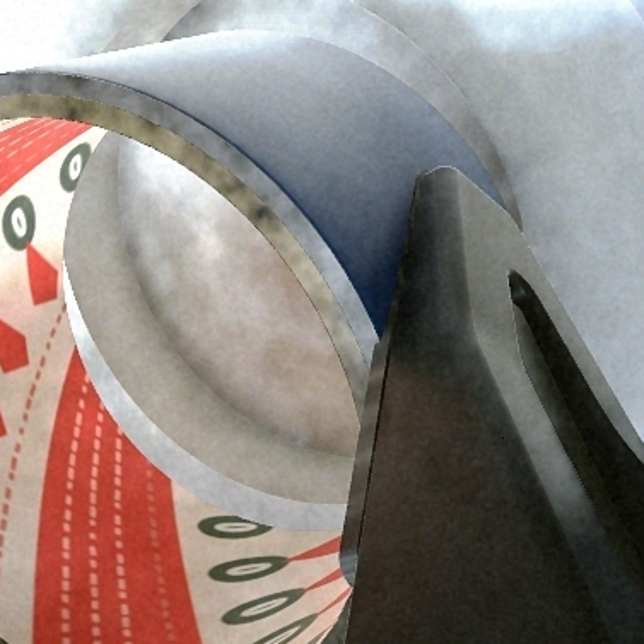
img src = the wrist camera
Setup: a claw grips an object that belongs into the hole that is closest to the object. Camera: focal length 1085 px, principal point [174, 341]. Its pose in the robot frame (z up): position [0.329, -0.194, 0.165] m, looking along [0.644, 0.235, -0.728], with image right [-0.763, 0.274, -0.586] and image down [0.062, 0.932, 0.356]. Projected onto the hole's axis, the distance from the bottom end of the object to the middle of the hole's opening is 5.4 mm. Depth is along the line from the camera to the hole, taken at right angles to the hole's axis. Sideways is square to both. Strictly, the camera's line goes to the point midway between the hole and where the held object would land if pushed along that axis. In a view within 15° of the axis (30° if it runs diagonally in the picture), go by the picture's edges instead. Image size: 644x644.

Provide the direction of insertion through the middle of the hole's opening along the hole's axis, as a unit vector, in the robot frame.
[0.00, 0.00, -1.00]
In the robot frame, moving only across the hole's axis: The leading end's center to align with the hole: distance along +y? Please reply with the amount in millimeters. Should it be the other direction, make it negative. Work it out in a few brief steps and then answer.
Move toward the bottom of the picture ≈ -6.5 mm, along [-0.34, 0.94, 0.00]
Move to the far side ≈ -1.4 mm, along [0.94, 0.34, 0.00]
y: -6.5 × 0.94 + -1.4 × 0.34 = -6.6 mm
Answer: -6.6
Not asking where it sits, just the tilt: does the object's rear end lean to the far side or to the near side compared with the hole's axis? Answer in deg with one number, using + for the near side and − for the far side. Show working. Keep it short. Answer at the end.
Leading end at [257, 312]
30 mm back along its center line: [153, 380]
If it were straight, that would be at [138, 388]
The difference has a component of 16.2 px to the near side
At about 5.29 px/mm, that's 16.2 / 5.29 = 3.1 mm
Its rear end leans asin(3.1 / 30) = 6° that way, so its leading end points to the far side
Answer: 6
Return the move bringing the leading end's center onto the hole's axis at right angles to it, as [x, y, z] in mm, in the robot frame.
[0.8, -6.6, 0.0]
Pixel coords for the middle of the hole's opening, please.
[260, 261]
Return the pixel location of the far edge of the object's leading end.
[85, 413]
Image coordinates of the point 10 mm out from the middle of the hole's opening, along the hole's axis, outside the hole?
[225, 281]
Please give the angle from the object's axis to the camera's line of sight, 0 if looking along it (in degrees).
33°
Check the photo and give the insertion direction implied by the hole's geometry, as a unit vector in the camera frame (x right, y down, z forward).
[0.59, -0.36, 0.73]
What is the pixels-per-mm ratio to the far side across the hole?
5.1
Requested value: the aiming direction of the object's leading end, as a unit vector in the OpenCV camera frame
[0.52, -0.32, 0.79]
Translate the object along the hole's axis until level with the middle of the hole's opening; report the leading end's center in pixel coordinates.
[275, 300]
